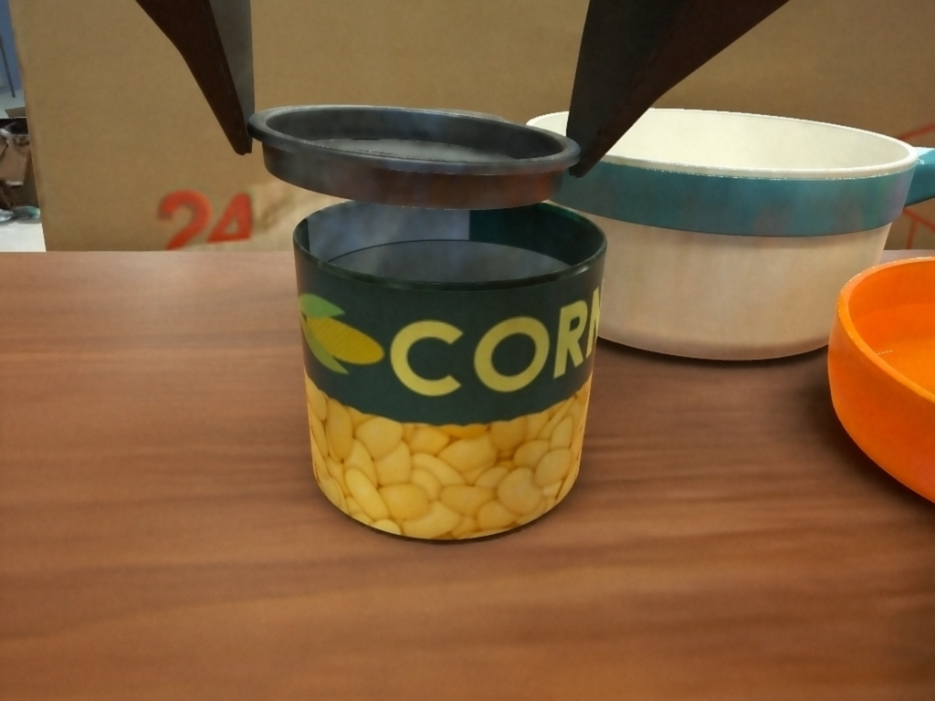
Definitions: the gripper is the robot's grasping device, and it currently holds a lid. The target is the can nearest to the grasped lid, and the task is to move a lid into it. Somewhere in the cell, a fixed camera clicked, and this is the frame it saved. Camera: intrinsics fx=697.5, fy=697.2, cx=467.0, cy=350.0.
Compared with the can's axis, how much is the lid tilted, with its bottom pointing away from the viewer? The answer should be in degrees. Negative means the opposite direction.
-1
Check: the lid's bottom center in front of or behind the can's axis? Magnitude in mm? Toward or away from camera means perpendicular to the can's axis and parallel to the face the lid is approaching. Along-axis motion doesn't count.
5 mm behind
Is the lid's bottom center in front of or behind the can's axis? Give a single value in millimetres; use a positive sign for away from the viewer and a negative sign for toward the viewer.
+5
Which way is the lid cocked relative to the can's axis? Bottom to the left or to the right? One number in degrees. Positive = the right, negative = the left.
-4
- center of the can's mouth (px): (450, 228)
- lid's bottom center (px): (416, 171)
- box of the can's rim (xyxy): [299, 192, 601, 281]
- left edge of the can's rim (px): (297, 227)
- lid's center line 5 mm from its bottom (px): (417, 146)
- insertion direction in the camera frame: [-0.02, 0.90, 0.44]
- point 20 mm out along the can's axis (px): (452, 127)
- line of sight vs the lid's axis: 79 deg
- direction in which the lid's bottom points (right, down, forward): [-0.09, 0.90, 0.43]
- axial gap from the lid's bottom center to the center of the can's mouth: 10 mm
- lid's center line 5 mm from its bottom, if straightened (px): (415, 146)
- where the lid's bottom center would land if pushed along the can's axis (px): (416, 221)
